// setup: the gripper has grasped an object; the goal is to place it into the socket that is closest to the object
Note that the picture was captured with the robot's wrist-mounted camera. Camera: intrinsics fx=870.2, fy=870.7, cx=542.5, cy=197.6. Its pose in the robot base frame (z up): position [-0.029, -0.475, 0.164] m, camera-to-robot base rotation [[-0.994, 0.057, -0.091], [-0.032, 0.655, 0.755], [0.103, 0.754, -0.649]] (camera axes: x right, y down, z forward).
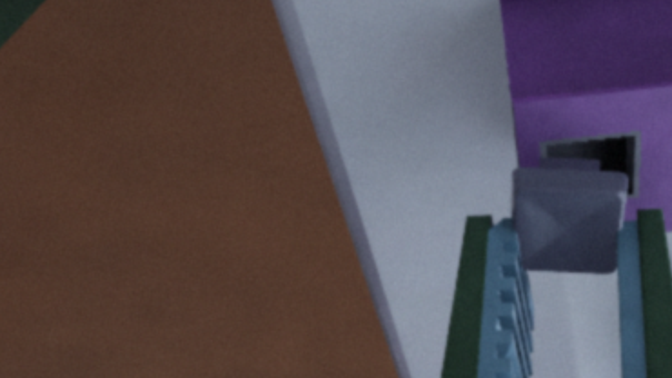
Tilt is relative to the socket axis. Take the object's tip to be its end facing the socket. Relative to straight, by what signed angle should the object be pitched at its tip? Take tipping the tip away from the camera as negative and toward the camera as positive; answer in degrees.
+9°
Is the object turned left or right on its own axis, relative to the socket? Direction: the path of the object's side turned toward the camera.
right
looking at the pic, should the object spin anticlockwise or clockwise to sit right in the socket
anticlockwise
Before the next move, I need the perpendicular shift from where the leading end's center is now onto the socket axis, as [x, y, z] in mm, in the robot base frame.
[-4.5, 4.0, 0.0]
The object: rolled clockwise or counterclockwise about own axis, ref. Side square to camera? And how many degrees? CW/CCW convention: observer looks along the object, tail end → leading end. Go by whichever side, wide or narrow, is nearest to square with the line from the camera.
2 deg clockwise
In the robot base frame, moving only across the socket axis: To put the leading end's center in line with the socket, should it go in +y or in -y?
+y
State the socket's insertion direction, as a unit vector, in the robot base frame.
[0.00, 0.00, -1.00]
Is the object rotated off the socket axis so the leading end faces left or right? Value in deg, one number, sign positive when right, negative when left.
+7
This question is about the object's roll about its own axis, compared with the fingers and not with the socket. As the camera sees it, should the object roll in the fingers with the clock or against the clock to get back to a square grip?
against the clock
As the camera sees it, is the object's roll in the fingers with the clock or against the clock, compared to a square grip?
with the clock
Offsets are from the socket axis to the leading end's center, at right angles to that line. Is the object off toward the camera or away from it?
toward
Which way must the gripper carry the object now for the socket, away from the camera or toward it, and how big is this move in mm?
Away from the camera, 4.7 mm.
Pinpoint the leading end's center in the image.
x=568, y=181
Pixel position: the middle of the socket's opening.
x=591, y=170
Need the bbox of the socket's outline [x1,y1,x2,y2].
[546, 135, 635, 203]
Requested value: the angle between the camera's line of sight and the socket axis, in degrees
48
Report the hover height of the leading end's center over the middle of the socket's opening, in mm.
5.5
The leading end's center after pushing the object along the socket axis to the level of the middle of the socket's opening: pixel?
x=563, y=154
